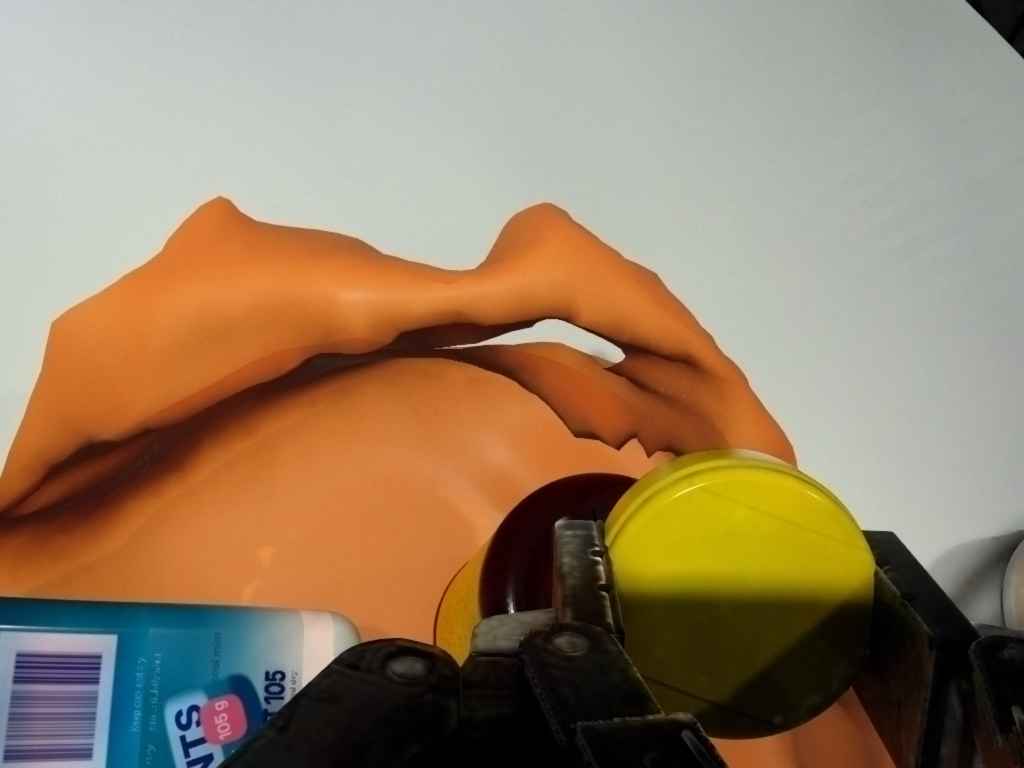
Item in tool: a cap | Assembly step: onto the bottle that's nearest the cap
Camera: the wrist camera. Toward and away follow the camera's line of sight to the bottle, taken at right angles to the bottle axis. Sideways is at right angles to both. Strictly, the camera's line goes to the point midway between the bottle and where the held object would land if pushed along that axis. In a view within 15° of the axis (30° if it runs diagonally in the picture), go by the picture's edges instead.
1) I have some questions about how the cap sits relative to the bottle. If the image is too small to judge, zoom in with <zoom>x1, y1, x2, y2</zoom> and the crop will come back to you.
<zoom>460, 308, 920, 768</zoom>
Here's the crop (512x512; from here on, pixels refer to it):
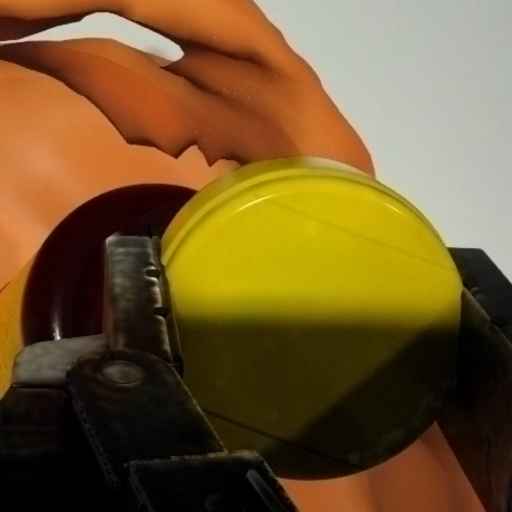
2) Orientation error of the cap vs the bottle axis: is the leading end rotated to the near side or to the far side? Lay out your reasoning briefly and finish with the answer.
Leading end at (292, 298)
10 mm back along its center line: (305, 322)
If it were straight, that would be at (320, 286)
The difference has a component of 25.8 px to the near side
At about 7.07 px/mm, that's 25.8 / 7.07 = 3.6 mm
Its back end leans asin(3.6 / 10) = 21° that way, so its leading end points to the far side
So: far side
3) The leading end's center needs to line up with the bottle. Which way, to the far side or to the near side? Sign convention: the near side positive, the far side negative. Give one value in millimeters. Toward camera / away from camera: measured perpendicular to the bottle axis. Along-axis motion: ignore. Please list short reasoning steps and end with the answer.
Leading end at (292, 298), bottle at (208, 299)
Gap along the axis ≈ 22.1 mm
Pushed straight on, it lands at (240, 321)
Its miss has a component of 19.2 px to the far side
Scale that way ≈ 6.07 px/mm
Offset = 19.2 / 6.07 = 3.2 mm
So: 3.2
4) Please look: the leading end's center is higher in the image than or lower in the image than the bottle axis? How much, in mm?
lower, 5.0 mm
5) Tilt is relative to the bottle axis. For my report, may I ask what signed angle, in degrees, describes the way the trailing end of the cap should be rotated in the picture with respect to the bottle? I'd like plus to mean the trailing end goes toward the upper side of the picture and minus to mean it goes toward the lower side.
+19°
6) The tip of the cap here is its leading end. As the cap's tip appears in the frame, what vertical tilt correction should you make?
Tip tilted down
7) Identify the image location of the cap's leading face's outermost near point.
(154, 342)
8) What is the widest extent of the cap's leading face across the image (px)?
292 px
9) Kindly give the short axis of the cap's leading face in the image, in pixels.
278 px
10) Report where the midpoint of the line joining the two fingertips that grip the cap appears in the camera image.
(286, 306)
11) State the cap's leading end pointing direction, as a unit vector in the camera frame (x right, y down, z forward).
[0.02, -0.14, 0.99]
